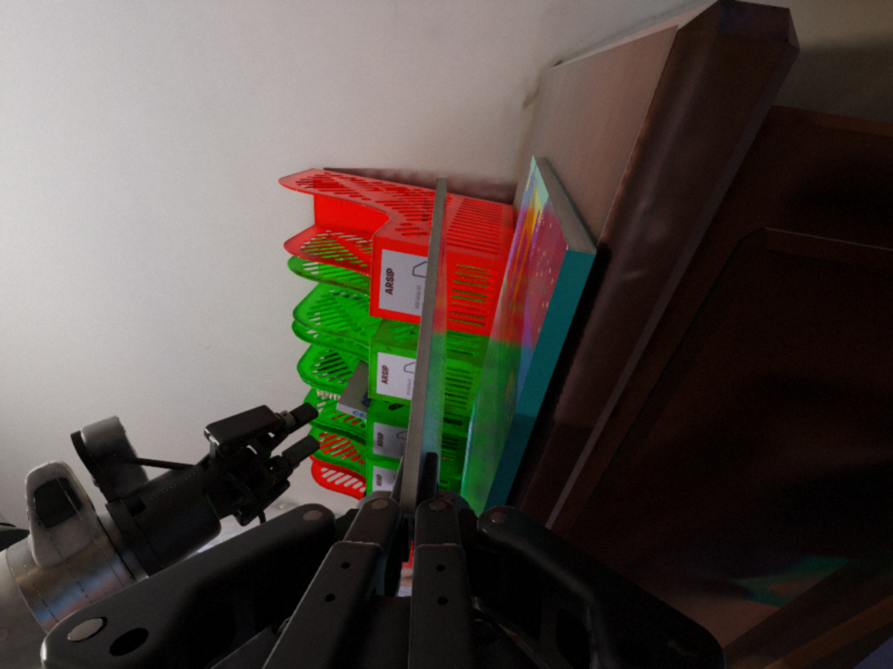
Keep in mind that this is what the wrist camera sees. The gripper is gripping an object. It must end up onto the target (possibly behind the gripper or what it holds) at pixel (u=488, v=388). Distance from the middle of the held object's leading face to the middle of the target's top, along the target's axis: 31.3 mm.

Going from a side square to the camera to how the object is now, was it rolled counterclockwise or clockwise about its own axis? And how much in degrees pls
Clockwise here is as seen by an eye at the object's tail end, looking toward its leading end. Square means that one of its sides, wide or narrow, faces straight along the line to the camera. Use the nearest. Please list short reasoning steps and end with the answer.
Across its leading end, its midline runs from [428, 547] to [446, 298]
Square to the camera, that would run from [431, 539] to [446, 274]
So it's rolled about 24° counterclockwise
Answer: 24° counterclockwise
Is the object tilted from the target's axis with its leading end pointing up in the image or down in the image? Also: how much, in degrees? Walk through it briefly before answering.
Leading end at [439, 399]
10 mm back along its center line: [424, 398]
If it were straight, that would be at [424, 396]
The difference has a component of 2.2 px down in the image
At about 1.53 px/mm, that's 2.2 / 1.53 = 1.4 mm
Its tail end leans asin(1.4 / 10) = 8° that way, so its leading end points up in the image
Answer: 8° up
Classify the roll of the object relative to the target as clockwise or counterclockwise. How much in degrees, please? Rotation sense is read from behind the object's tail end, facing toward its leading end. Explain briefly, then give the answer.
Across its leading end, its midline runs from [428, 547] to [446, 298]
Matched to the target, that would run from [427, 522] to [446, 331]
So it's rolled about 24° clockwise
Answer: 24° clockwise
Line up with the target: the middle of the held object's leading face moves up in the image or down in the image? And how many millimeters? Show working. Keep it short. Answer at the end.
Leading end at [439, 399], target at [488, 388]
Gap along the axis ≈ 31.3 mm
Pushed straight on, it lands at [486, 408]
Its miss has a component of 20.2 px down in the image
Scale that way ≈ 1.52 px/mm
Offset = 20.2 / 1.52 = 13.3 mm
Answer: 13.3 mm up
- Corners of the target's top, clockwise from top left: [533, 154], [568, 244], [441, 644], [468, 425]
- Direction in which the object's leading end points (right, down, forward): [1.00, 0.05, -0.03]
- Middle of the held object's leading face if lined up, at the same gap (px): [443, 379]
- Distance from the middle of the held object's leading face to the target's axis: 14.2 mm
